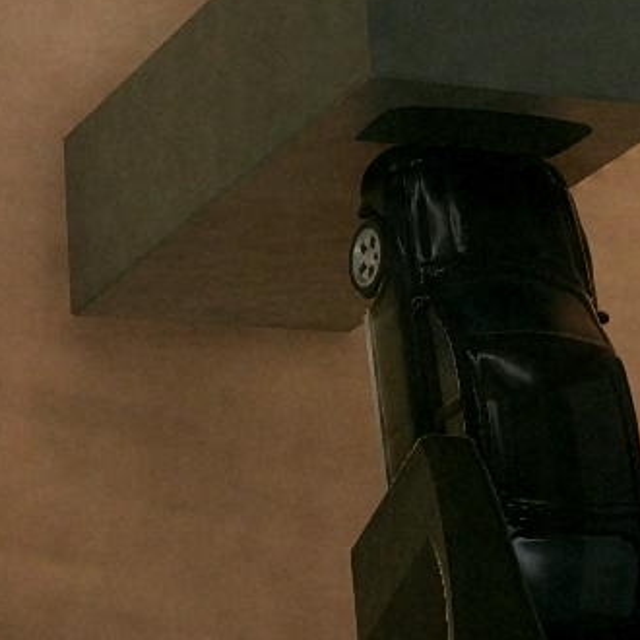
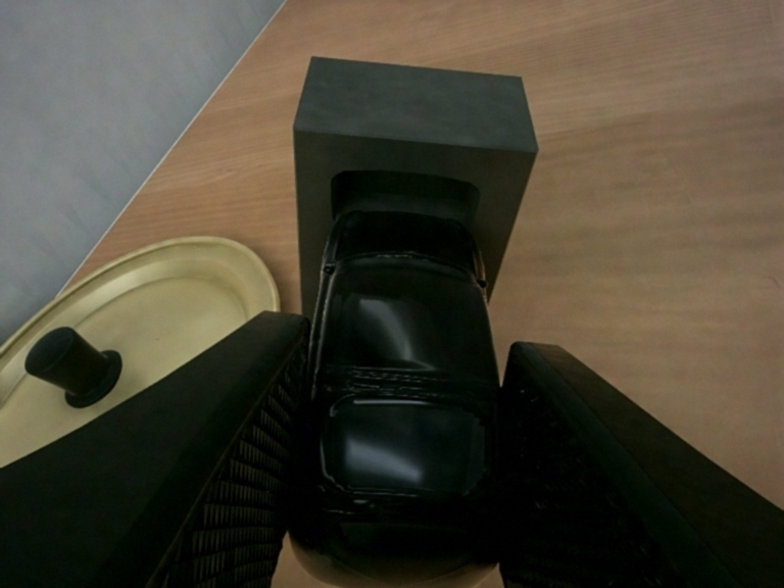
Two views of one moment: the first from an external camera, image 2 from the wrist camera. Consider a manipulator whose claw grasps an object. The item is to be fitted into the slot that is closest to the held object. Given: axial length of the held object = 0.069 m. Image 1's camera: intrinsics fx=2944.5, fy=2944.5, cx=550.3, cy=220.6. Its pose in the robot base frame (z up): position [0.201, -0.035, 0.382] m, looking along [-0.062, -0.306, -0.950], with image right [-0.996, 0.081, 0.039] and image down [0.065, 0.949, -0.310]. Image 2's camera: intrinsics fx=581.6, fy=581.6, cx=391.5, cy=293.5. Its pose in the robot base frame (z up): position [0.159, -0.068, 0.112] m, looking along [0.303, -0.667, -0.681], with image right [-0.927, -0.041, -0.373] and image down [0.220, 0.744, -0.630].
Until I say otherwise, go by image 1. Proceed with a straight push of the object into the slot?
No. Tilt the object's back end 3 deg left and 5 deg farther from the camera, pivoting on its leading end. Move the object 2 mm right and 5 mm closer to the camera. Then push it straight in.
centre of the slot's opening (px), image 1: (478, 131)
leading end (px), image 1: (460, 151)
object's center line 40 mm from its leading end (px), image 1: (502, 459)
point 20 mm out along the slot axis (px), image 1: (492, 288)
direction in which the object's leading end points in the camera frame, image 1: [-0.13, -0.91, 0.38]
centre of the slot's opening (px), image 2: (404, 201)
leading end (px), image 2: (402, 224)
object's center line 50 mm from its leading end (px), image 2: (398, 442)
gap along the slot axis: 1 mm
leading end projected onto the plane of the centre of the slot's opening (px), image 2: (402, 221)
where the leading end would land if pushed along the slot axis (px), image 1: (460, 145)
